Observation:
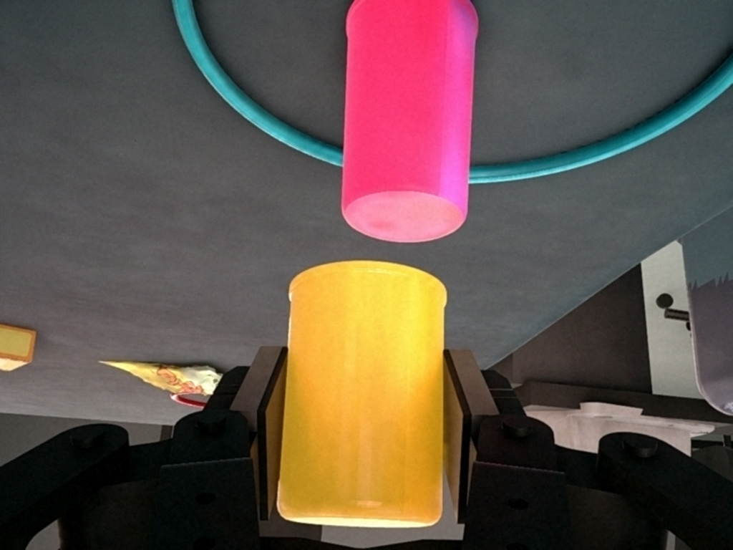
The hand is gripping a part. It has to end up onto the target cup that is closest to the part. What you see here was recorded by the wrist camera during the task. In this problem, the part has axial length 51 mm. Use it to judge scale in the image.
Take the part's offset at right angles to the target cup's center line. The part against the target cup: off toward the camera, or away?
away
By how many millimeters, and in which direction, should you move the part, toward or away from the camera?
13.3 mm toward the camera
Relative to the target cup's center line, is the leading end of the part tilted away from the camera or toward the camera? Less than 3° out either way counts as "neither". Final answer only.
away
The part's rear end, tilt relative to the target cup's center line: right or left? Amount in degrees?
right, 1°
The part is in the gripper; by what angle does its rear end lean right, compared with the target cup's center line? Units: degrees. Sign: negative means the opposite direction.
1
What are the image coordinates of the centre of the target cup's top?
(403, 221)
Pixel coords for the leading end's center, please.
(367, 293)
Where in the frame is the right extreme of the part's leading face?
(446, 295)
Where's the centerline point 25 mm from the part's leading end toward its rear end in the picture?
(363, 396)
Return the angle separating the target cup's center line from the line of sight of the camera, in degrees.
65°
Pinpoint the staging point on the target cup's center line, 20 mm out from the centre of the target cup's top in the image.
(400, 305)
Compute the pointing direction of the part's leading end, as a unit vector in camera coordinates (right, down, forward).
[0.04, -0.92, 0.40]
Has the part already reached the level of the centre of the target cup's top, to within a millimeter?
no
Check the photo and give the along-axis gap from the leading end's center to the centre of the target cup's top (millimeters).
13.2 mm
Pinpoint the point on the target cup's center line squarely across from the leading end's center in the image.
(401, 275)
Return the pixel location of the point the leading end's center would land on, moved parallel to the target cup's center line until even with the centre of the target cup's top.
(370, 242)
